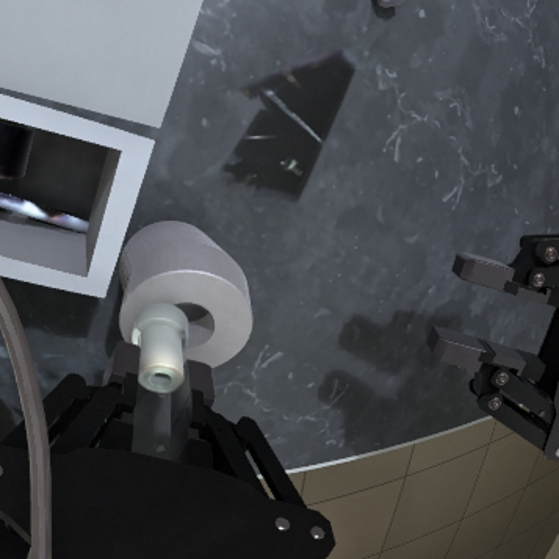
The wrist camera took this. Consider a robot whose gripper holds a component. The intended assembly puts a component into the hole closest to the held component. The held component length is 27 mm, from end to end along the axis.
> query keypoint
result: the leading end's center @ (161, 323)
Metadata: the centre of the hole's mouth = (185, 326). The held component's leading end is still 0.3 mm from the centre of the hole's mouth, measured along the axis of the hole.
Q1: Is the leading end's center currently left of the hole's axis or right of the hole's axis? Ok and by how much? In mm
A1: 9 mm left
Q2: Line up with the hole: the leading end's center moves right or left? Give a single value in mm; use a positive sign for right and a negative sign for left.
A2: 9
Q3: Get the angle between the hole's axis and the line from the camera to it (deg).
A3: 40
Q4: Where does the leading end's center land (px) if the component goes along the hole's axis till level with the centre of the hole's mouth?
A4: (161, 323)
